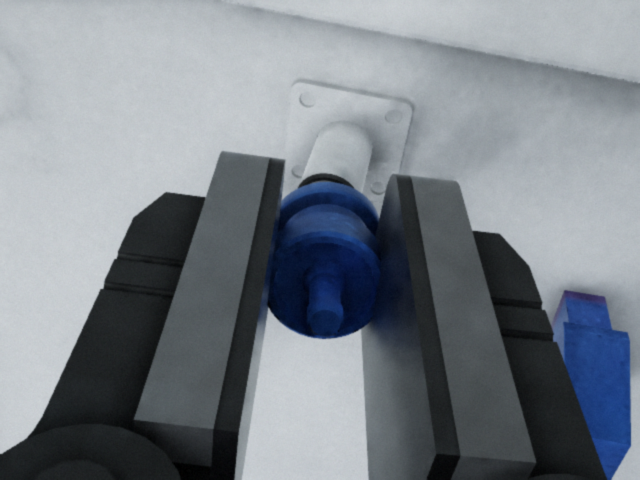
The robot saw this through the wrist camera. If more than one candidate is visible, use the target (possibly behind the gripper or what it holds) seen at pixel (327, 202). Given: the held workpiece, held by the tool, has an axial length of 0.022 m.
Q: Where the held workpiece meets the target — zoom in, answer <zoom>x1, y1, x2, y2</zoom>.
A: <zoom>200, 110, 500, 410</zoom>
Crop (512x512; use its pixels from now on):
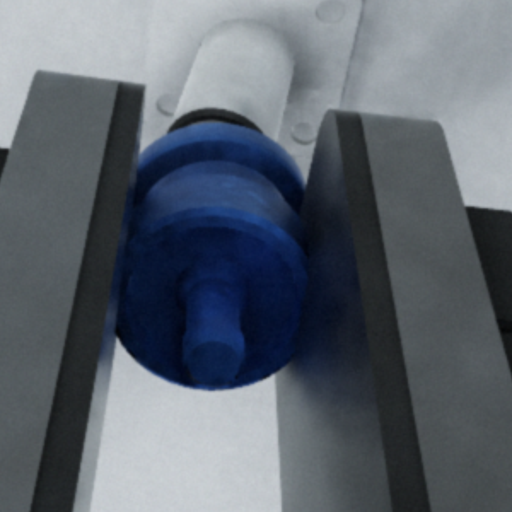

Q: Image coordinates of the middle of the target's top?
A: (216, 157)

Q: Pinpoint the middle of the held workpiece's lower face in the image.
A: (212, 207)

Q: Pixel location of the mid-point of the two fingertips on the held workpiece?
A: (214, 278)

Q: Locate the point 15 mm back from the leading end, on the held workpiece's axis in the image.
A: (213, 303)

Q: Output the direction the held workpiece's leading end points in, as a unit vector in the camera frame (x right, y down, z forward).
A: [0.00, -0.42, 0.91]

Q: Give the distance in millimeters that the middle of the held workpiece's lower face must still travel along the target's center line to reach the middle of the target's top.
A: 3 mm

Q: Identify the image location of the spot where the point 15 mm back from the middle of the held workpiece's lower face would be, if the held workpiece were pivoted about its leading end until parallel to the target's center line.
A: (173, 342)

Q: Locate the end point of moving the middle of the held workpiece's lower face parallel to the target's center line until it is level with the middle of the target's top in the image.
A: (219, 184)

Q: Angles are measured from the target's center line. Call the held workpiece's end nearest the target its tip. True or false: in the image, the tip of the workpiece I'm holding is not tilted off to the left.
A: False

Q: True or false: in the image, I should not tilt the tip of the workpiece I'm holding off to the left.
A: True

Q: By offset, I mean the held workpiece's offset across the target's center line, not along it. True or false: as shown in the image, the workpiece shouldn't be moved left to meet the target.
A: False

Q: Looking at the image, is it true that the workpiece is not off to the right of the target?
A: No

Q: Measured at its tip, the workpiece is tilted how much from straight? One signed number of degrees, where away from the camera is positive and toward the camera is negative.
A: +15°

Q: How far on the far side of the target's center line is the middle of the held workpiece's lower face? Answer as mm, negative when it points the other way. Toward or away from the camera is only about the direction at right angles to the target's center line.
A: 2

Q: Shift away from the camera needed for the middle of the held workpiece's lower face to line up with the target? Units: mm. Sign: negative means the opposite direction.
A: -2
